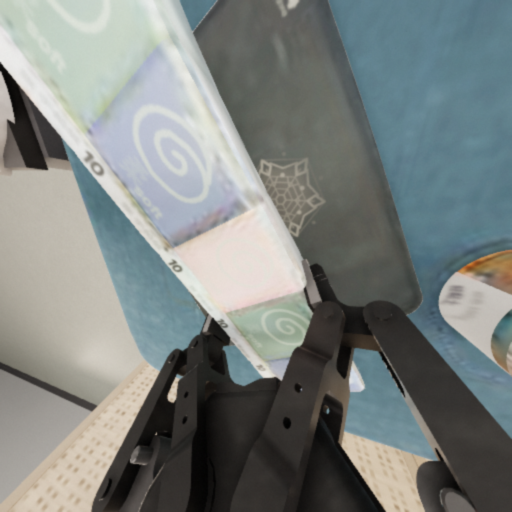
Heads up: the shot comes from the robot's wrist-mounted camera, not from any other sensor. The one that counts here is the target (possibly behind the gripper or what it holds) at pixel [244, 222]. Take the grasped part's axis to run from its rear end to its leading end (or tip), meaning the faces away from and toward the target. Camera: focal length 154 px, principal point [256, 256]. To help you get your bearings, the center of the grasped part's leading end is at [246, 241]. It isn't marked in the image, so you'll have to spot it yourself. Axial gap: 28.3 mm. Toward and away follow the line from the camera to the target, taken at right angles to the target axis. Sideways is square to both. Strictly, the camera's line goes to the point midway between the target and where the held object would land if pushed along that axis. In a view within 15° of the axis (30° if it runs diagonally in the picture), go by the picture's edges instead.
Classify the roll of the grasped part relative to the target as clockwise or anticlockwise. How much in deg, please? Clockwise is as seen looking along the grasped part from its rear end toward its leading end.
0°

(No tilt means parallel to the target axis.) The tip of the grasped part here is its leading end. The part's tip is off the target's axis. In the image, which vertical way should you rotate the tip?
Down

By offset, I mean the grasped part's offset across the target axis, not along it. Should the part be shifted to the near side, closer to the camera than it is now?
No

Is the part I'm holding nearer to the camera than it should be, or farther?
It's nearer than it should be.

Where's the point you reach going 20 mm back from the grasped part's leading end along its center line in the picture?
[240, 251]

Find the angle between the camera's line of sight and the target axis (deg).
20°

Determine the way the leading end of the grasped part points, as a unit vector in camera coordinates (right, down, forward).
[0.18, -0.45, 0.87]

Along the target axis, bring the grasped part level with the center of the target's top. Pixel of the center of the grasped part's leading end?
[255, 234]
